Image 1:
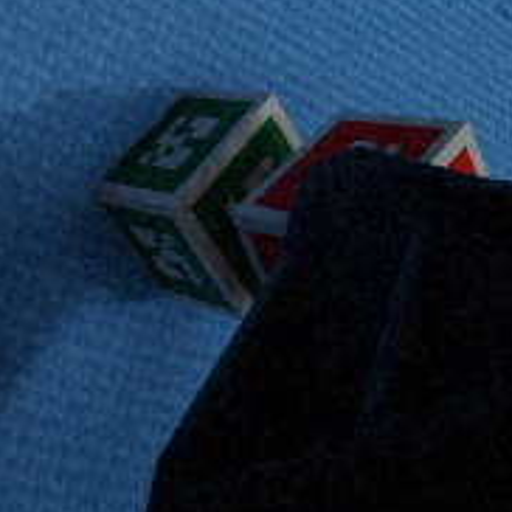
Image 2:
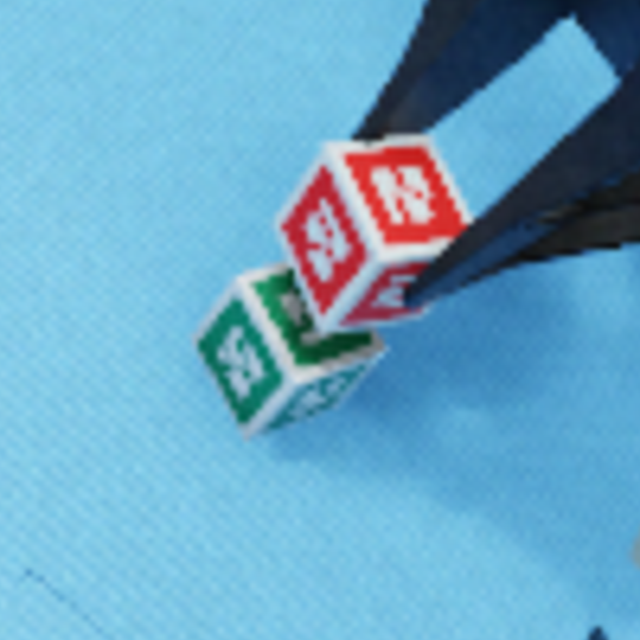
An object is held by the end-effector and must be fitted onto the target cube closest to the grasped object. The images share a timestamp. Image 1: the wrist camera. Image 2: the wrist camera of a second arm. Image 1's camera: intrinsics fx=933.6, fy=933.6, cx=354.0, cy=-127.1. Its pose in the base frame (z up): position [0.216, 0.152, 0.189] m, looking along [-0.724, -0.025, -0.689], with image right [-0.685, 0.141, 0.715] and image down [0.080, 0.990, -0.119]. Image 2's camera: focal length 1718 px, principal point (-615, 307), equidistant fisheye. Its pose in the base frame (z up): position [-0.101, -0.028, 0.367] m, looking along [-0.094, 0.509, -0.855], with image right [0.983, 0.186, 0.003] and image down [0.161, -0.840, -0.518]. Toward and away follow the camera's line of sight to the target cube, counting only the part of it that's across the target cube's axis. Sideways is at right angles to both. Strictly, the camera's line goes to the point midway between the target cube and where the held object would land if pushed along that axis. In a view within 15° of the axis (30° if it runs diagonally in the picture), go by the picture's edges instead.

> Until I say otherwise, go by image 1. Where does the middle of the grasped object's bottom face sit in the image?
(317, 228)
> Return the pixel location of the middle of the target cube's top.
(263, 205)
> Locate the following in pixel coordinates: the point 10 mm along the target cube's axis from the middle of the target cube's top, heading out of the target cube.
(295, 212)
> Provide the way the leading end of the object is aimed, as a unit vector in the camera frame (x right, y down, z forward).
[-0.72, 0.11, 0.68]
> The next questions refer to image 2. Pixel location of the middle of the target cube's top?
(313, 313)
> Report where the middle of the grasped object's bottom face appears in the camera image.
(347, 270)
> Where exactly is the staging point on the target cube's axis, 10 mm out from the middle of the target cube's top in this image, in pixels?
(329, 292)
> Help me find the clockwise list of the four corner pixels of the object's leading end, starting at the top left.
(270, 222), (371, 209), (422, 318), (320, 335)
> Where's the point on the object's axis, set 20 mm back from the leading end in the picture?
(382, 225)
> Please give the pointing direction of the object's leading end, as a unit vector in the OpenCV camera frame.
[0.00, 0.52, 0.85]
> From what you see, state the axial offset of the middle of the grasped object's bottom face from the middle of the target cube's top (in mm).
18
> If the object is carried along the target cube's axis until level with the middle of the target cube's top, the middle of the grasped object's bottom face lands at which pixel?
(317, 308)
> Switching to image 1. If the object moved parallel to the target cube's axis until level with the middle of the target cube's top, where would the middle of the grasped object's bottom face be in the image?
(259, 216)
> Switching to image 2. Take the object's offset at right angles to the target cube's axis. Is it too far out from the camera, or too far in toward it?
Too far out from the camera, 2 mm.
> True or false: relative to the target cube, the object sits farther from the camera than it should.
True
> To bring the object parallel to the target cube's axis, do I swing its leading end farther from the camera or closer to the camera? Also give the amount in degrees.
0 degrees
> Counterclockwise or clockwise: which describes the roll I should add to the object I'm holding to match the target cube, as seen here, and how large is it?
Counterclockwise, 9°.
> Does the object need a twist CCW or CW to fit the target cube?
It needs a 9° twist CCW.
